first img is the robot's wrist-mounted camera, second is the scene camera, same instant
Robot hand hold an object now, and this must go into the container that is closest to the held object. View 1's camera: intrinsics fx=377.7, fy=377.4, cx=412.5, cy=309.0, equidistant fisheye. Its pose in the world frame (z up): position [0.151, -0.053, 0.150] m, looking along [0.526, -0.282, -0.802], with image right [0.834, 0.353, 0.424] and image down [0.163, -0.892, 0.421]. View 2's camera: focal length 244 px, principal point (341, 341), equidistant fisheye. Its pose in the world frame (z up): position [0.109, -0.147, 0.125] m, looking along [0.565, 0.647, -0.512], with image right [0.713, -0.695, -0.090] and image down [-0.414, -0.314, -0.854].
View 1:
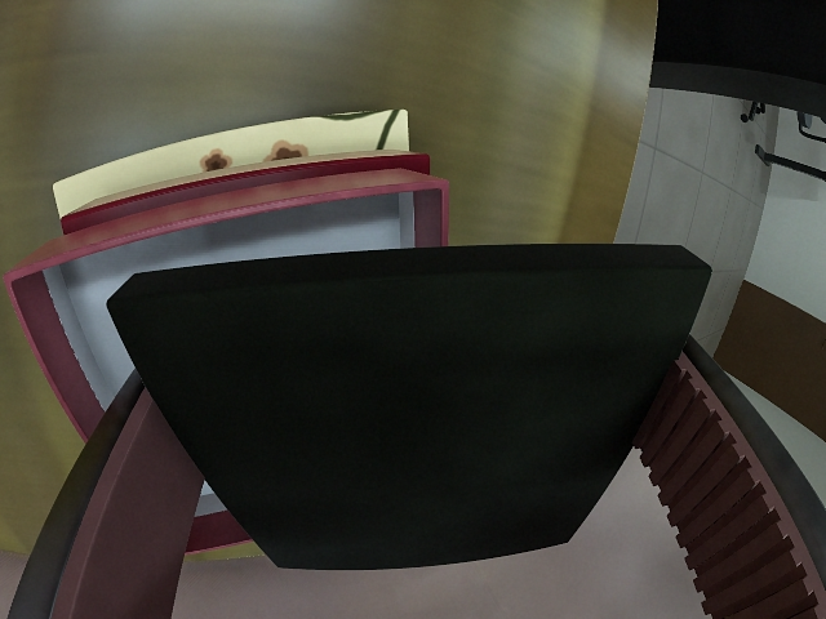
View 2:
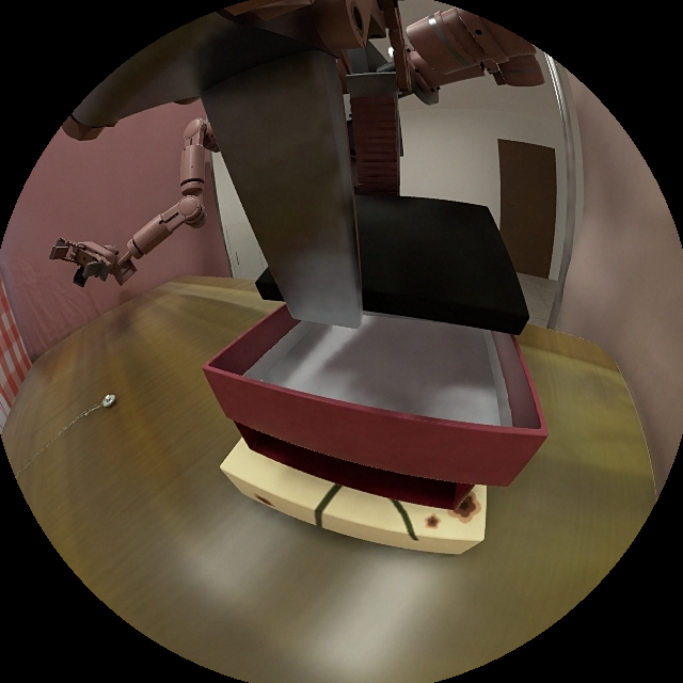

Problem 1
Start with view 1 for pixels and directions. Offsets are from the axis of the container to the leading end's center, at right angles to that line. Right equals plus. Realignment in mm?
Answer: -25.3 mm

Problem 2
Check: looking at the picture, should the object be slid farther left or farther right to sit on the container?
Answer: Farther left

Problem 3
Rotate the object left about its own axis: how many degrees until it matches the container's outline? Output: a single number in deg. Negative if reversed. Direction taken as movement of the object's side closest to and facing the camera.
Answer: -1

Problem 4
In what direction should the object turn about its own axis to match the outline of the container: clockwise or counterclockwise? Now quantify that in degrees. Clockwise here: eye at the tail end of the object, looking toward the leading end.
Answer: Clockwise, 1°

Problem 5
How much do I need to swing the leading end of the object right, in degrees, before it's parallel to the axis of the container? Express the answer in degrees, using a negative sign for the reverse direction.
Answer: -21

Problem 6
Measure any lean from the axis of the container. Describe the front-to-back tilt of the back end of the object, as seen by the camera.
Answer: Leaning away from the camera

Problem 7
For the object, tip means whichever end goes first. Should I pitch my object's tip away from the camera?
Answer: Yes.

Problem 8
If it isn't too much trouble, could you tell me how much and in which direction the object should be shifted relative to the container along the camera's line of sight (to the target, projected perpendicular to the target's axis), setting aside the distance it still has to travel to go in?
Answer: 4.4 mm toward the camera
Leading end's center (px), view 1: (422, 456)
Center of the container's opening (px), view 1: (266, 423)
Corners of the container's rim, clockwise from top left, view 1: (8, 280), (443, 186), (436, 480), (179, 554)
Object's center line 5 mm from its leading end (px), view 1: (425, 479)
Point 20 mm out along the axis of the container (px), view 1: (284, 501)
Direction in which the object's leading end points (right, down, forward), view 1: [-0.08, -0.53, 0.84]
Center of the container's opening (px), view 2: (384, 316)
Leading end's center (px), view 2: (400, 245)
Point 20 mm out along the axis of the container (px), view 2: (383, 254)
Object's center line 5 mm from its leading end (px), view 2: (400, 234)
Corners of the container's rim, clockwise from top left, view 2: (205, 365), (322, 277), (489, 289), (543, 430)
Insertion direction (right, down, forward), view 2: [0.09, 0.85, 0.51]
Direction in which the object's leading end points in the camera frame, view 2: [0.15, 0.61, 0.78]
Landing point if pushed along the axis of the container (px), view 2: (400, 290)
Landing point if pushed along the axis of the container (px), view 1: (383, 395)
